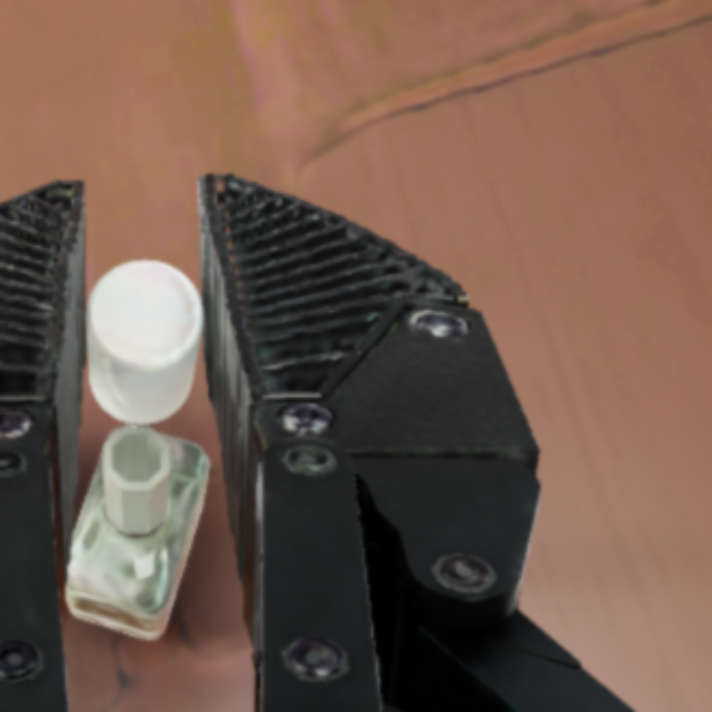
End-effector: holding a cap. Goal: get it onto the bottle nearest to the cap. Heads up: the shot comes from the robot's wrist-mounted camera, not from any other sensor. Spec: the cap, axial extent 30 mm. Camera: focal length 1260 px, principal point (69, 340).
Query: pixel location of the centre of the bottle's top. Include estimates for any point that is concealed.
(136, 457)

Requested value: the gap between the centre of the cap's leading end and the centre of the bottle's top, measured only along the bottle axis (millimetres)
23.4 mm

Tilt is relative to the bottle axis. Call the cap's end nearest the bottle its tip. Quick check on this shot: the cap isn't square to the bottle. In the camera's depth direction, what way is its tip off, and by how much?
Away from the camera, 7°

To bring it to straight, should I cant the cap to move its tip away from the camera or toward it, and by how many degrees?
Tip toward the camera, 7°

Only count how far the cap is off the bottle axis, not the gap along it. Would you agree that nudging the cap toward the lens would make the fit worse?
No

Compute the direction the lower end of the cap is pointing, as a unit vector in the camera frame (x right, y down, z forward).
[0.04, 0.30, 0.95]

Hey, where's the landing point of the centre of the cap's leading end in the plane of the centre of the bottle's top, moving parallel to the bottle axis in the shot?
(140, 427)

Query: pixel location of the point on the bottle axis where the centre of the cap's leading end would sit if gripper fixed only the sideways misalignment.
(136, 407)

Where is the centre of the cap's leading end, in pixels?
(140, 374)

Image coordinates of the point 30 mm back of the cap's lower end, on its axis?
(144, 312)

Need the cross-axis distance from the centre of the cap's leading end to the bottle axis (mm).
5.6 mm
